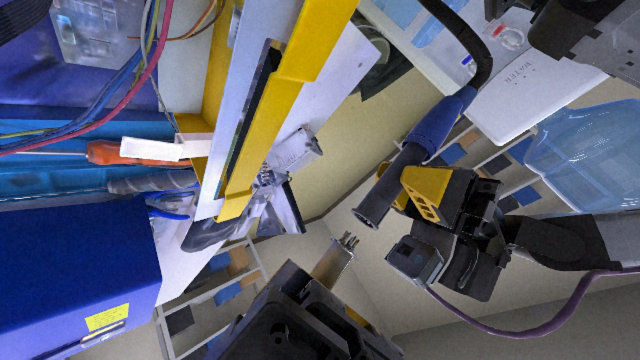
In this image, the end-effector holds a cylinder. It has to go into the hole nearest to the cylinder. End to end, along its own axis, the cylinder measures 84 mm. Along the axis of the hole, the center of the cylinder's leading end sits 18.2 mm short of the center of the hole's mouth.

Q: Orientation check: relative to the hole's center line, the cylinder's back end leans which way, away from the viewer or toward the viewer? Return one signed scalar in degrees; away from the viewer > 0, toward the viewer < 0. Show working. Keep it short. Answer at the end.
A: If it were straight, the cylinder would be seen about 84° from end-on
It's seen about 81° from end-on
Its back end leans 84 - 81 = 3° toward the viewer, so its leading end points away from the viewer
Answer: -3
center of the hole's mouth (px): (363, 220)
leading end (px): (353, 235)
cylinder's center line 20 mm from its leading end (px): (339, 255)
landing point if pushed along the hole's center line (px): (365, 218)
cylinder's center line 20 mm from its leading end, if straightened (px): (338, 254)
